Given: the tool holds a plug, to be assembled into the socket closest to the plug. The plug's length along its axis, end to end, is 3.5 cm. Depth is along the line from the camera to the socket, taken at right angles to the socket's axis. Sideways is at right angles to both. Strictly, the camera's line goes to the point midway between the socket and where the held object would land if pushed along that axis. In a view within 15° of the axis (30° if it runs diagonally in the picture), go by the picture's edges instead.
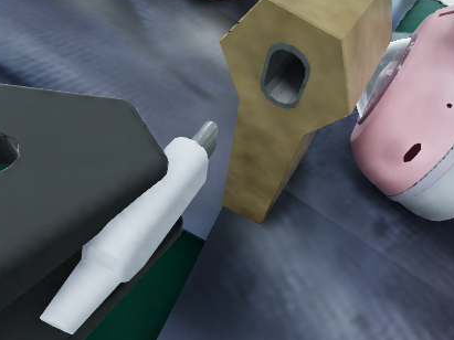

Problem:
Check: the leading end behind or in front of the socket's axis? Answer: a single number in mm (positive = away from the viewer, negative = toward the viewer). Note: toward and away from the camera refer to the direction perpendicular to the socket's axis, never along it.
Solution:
-1.7
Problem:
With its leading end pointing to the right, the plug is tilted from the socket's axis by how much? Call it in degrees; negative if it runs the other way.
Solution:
-4
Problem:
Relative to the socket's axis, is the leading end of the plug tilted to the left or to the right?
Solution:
Left
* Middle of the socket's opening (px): (283, 78)
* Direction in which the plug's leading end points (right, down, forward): [0.31, -0.69, 0.66]
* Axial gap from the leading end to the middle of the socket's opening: 28.3 mm
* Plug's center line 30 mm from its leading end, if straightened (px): (70, 282)
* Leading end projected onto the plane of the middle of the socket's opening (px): (279, 66)
